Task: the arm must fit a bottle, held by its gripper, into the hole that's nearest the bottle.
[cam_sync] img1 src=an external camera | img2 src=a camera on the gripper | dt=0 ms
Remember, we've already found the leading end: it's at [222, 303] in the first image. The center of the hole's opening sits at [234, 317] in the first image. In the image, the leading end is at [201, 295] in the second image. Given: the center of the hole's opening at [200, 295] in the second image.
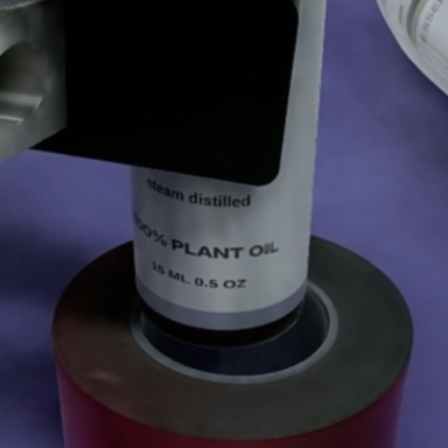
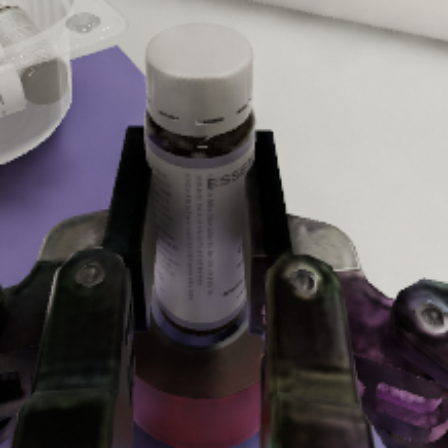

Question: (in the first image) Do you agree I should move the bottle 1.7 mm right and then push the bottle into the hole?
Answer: Yes. It's already straight, so go ahead.

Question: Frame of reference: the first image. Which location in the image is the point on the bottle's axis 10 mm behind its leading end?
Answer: [222, 242]

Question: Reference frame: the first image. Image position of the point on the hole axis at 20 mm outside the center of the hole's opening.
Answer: [235, 193]

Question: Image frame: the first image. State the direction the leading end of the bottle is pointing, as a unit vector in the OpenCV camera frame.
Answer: [-0.11, 0.73, 0.67]

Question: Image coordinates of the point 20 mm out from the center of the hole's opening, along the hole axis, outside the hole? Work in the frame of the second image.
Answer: [201, 245]

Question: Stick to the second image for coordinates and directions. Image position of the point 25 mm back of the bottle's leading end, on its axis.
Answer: [200, 230]

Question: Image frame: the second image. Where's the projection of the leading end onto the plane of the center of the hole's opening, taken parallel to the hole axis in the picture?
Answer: [201, 301]

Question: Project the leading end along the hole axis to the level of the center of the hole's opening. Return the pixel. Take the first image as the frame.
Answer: [222, 317]

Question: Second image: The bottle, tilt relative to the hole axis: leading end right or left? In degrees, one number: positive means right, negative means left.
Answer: 0.8
